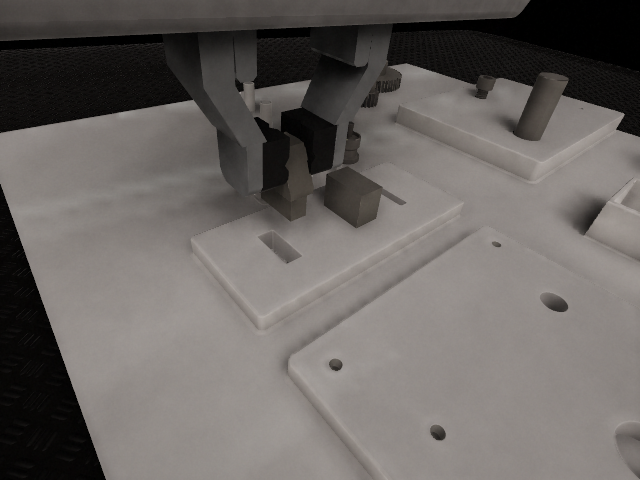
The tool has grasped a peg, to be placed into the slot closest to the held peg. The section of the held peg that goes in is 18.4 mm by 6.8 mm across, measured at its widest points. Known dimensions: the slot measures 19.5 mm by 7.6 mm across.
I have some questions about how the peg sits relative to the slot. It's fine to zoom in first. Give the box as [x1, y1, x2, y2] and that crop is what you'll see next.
[200, 170, 320, 290]
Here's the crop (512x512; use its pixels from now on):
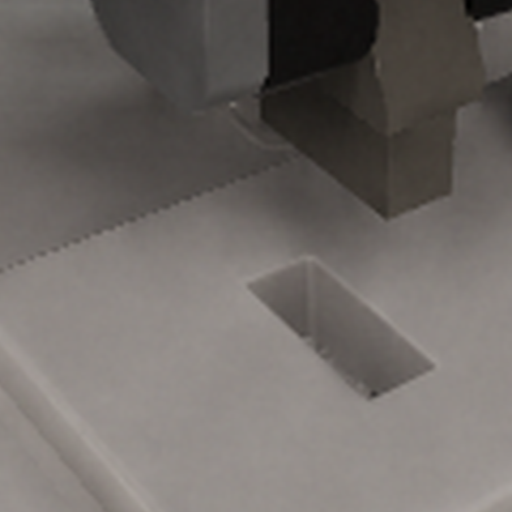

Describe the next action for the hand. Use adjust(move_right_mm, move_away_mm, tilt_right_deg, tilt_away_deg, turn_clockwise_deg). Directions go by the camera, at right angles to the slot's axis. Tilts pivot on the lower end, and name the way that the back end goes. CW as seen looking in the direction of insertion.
adjust(-1.2, -3.4, 0, 0, 0)

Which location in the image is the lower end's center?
[353, 154]

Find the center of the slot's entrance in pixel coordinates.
[338, 322]

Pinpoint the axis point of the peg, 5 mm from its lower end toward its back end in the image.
[354, 105]

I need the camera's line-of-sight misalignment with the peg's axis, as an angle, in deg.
56.1°

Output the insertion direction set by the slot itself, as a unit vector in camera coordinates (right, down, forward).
[-0.07, 0.77, 0.63]

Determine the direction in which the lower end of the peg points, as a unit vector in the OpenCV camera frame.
[-0.08, 0.77, 0.63]

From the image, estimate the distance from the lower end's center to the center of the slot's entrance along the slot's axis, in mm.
15.9 mm

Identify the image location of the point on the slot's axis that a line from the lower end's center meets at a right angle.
[338, 178]

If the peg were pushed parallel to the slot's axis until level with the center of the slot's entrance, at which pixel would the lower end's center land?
[352, 298]
